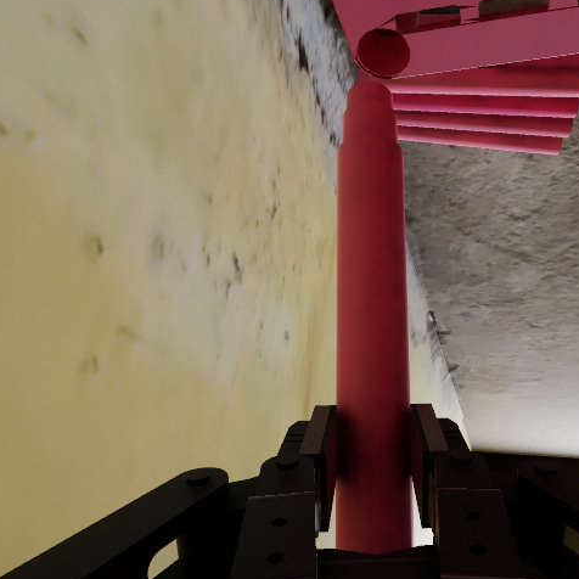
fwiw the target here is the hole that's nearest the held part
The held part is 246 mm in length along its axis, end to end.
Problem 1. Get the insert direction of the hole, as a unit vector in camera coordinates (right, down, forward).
[0.09, -0.95, 0.30]

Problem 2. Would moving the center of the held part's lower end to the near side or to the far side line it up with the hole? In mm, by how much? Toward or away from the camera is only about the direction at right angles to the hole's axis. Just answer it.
Near side, 0.6 mm

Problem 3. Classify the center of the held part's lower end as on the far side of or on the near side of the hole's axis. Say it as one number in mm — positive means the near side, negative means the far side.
-0.6

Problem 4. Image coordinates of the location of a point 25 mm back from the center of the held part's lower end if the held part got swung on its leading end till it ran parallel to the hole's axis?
(362, 152)

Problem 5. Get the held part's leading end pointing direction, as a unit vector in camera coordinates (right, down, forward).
[-0.02, -0.98, 0.22]

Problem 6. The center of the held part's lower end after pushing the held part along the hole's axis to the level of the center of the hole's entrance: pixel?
(375, 52)

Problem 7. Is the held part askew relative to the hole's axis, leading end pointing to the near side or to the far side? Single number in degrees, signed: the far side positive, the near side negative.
-4

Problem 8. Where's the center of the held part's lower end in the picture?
(369, 99)

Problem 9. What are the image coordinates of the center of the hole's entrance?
(383, 52)

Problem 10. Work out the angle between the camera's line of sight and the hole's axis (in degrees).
41 deg

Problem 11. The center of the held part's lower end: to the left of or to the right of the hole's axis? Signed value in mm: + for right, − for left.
-3.2

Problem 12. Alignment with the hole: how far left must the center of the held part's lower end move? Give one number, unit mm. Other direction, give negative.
-3.2

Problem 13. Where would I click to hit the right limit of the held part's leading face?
(392, 101)
